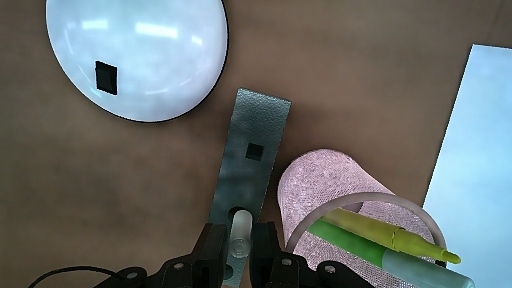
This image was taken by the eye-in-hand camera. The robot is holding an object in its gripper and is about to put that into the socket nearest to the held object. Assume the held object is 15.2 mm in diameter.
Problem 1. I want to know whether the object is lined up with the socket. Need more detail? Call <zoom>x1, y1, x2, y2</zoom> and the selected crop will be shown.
<zoom>200, 170, 300, 270</zoom>
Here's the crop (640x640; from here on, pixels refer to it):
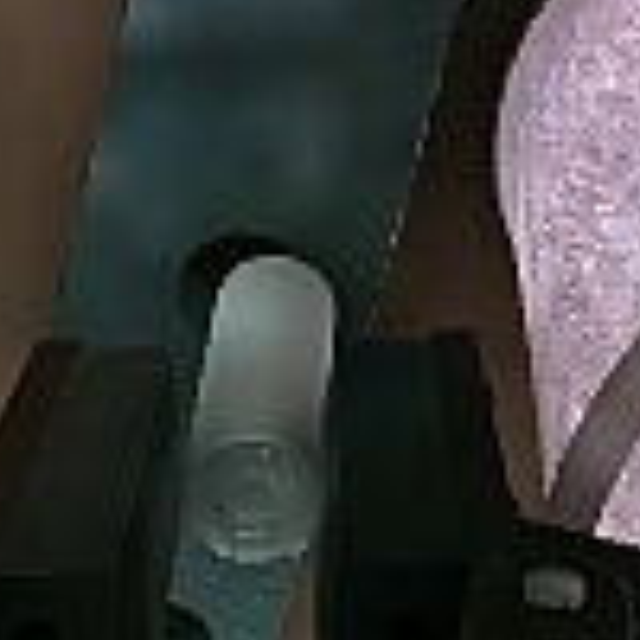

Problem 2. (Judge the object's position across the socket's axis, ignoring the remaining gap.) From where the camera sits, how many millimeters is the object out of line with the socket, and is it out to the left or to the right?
4.2 mm, to the right

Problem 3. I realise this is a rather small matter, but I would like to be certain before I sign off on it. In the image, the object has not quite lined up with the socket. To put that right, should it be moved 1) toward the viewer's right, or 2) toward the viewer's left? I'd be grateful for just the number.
2

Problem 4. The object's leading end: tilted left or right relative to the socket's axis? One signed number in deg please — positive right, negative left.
-1

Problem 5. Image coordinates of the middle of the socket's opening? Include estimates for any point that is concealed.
(244, 295)

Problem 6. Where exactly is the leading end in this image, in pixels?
(275, 307)

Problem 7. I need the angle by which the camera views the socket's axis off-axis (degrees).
31

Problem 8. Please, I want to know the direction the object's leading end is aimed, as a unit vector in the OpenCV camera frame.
[0.01, -0.22, 0.97]

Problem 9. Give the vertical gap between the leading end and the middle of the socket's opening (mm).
2.6

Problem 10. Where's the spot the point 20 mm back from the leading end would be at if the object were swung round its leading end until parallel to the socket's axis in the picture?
(261, 401)
